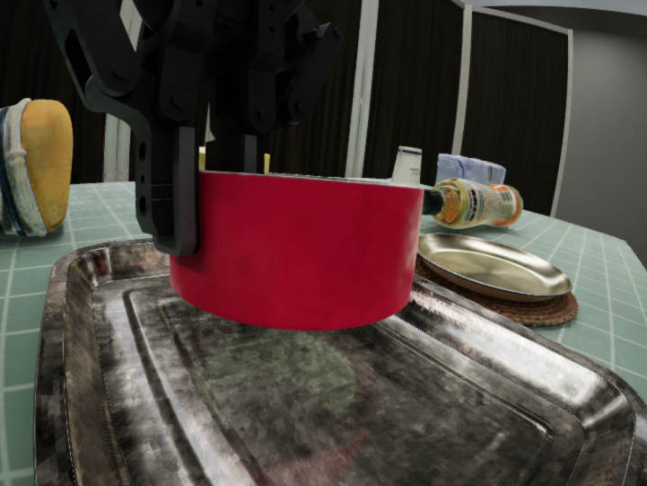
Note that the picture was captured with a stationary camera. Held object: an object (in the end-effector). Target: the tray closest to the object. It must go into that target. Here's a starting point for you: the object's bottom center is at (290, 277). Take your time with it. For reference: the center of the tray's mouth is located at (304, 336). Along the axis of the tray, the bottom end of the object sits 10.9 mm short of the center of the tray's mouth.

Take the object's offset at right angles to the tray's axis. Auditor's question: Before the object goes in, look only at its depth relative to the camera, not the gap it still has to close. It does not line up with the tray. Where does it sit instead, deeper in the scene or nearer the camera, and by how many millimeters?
Deeper in the scene, 28 mm
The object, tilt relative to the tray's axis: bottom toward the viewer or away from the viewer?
toward
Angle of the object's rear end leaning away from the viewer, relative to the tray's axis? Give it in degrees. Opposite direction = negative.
6
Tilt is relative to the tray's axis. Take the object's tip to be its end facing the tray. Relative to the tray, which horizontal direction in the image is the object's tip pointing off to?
Right
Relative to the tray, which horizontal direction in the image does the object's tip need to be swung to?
Left
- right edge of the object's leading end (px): (405, 285)
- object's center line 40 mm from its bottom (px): (296, 183)
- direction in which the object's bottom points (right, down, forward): [-0.08, 0.98, 0.16]
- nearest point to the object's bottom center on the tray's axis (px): (307, 311)
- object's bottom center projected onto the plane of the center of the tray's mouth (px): (287, 299)
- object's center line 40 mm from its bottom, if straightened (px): (299, 184)
